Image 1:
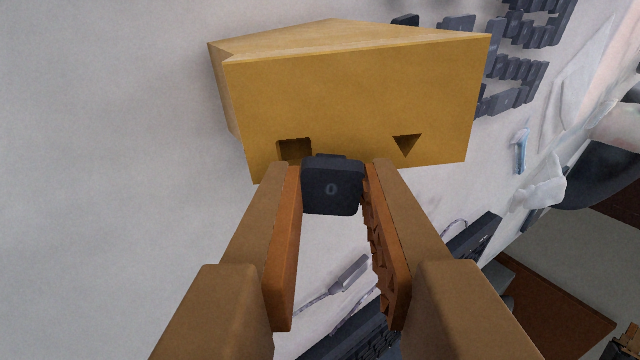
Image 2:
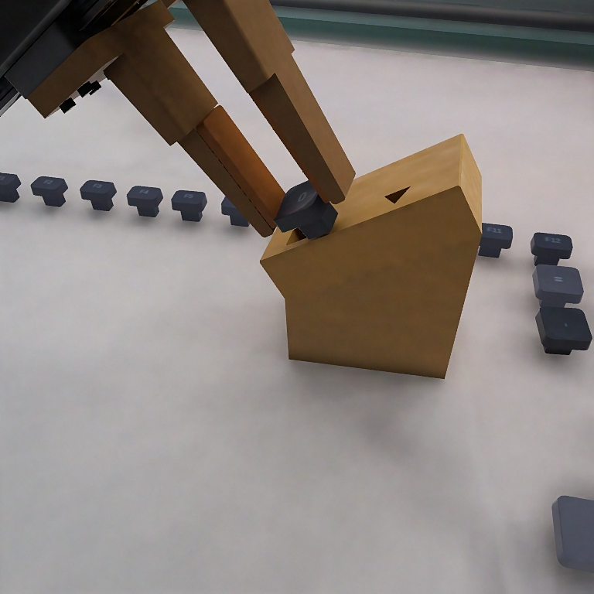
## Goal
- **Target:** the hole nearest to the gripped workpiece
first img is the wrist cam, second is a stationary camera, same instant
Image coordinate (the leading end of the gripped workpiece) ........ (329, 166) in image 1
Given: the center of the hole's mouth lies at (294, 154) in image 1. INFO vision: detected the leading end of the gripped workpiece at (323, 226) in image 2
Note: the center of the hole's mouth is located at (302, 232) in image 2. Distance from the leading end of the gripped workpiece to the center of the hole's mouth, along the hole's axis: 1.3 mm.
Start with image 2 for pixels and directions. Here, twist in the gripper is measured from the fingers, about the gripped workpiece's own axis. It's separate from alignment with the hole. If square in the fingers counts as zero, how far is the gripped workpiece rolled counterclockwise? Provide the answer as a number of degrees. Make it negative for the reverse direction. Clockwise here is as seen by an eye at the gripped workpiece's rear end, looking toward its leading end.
-7.3
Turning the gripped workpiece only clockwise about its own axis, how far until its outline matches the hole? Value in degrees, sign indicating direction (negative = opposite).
-10.0
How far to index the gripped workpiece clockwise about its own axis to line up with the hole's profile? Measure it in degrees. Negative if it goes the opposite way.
-10.0
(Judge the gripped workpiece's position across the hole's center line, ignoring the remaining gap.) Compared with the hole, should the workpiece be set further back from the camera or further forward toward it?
Further back
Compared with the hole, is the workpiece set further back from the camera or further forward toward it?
Further forward
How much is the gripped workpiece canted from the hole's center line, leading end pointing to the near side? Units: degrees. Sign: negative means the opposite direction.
-3.9
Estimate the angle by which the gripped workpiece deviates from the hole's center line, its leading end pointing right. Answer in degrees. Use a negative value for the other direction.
+7.0
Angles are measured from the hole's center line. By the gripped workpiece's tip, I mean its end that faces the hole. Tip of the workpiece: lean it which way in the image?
Left
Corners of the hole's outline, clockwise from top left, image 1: (274, 140), (310, 136), (313, 168), (280, 171)
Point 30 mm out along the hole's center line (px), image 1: (292, 226)
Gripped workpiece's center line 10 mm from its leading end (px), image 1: (330, 189)
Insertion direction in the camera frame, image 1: [-0.06, -0.51, 0.86]
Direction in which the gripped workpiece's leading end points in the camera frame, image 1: [0.00, -0.62, 0.79]
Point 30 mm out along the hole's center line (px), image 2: (248, 147)
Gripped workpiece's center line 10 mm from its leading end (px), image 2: (302, 201)
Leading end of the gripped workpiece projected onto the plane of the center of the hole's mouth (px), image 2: (325, 229)
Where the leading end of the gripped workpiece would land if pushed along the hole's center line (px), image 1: (328, 164)
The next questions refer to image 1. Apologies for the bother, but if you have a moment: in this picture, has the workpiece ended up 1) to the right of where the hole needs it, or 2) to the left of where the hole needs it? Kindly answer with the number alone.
1
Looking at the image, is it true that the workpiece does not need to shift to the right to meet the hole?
Yes
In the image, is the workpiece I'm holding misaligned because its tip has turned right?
Yes
